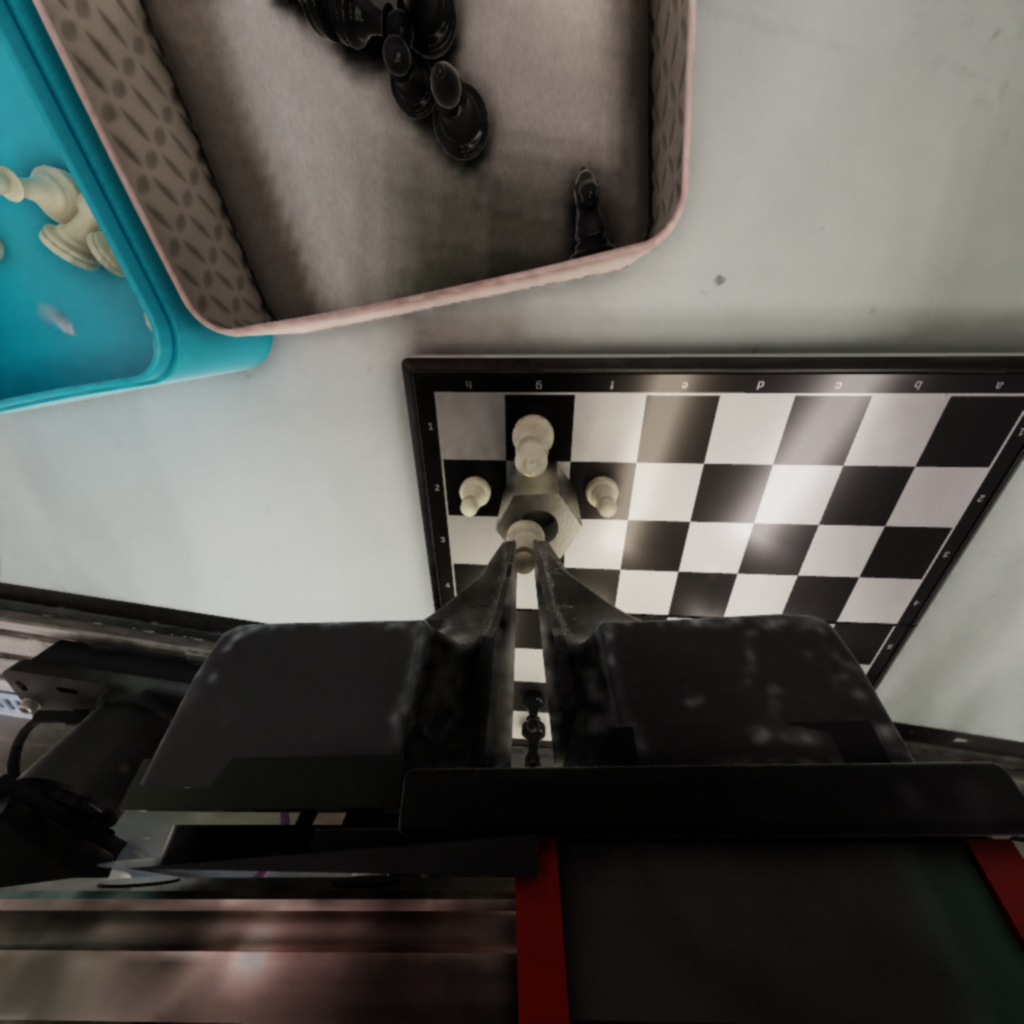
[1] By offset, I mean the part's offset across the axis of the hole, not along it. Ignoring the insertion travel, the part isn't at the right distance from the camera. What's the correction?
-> Bring it closer to the camera.

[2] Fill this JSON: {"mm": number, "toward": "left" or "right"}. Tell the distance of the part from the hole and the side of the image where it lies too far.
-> {"mm": 5.1, "toward": "left"}

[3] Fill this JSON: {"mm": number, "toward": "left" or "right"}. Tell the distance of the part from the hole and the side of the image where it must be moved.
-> {"mm": 5.1, "toward": "right"}

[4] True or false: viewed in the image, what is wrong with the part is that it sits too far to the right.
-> False
